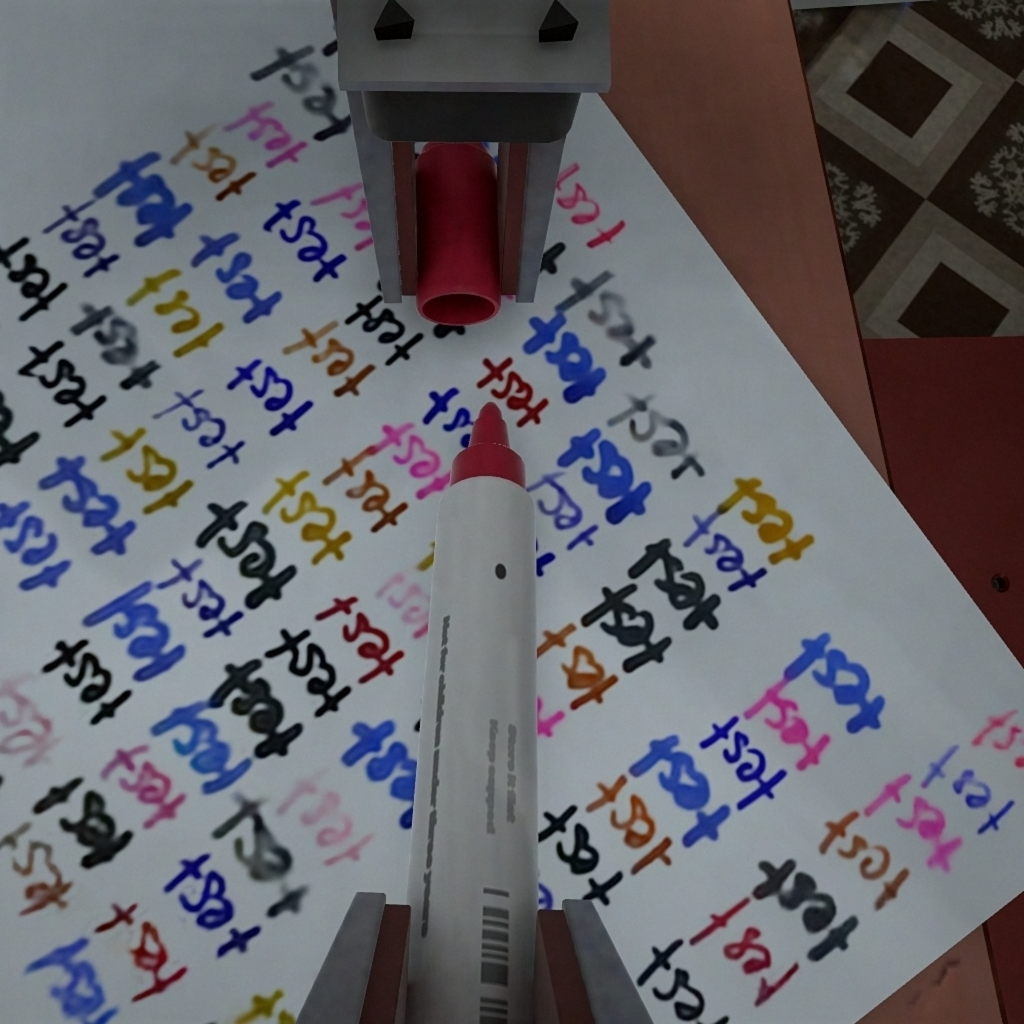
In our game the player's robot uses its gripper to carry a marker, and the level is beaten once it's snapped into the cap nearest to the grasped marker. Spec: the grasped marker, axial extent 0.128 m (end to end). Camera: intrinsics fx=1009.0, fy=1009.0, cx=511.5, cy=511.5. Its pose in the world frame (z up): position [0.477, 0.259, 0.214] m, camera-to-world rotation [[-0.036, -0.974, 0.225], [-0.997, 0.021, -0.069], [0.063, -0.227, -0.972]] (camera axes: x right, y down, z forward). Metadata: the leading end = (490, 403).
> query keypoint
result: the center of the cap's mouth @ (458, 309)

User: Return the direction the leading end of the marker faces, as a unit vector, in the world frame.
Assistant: [0.87, -0.07, -0.49]
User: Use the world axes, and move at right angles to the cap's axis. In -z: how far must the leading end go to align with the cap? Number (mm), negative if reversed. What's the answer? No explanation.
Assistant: +0.6
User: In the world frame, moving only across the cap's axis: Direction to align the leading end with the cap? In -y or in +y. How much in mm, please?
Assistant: 5.6 mm +y
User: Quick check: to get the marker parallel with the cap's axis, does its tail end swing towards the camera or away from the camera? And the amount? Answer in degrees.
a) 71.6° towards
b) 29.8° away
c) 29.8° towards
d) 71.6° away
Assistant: b
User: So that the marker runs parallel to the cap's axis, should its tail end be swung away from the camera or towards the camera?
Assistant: away
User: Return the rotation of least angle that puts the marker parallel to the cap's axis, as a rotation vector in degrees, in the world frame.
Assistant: [0, -30, 4]
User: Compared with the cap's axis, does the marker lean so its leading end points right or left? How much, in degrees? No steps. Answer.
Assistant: 3.1° right
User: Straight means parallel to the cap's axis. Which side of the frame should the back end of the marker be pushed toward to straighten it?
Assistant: Right
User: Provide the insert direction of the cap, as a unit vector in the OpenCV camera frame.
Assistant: [-0.04, -0.98, 0.22]
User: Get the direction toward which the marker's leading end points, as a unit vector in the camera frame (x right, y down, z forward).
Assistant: [0.01, -0.74, 0.67]
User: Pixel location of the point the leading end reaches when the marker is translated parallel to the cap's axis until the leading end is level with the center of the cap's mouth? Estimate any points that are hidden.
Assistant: (487, 308)
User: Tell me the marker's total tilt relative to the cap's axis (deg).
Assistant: 29.9
